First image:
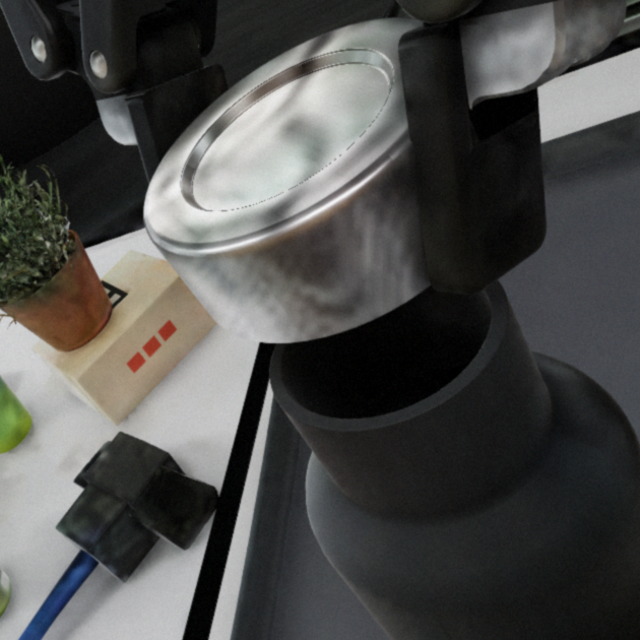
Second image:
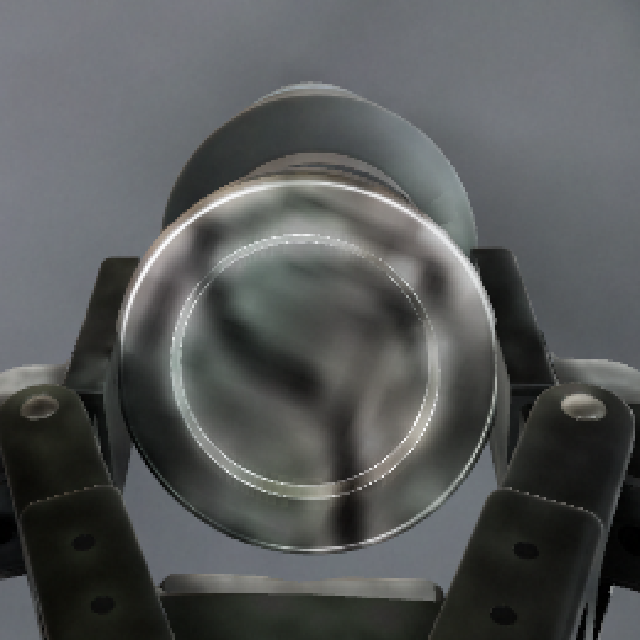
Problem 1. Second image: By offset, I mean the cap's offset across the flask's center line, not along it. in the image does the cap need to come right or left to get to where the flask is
right

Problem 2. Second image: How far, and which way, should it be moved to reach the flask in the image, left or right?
2.4 mm right

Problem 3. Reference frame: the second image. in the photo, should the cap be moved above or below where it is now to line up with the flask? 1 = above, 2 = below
1

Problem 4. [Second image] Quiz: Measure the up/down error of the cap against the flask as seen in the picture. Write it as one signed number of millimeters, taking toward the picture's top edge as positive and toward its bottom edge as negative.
-2.3 mm

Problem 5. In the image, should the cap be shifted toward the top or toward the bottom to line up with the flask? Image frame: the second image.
Toward the top

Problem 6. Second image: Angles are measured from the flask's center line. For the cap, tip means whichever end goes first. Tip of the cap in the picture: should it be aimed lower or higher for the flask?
higher

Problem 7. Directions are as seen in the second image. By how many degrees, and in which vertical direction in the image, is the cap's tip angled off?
3° down

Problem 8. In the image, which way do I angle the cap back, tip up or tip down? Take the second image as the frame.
Tip up
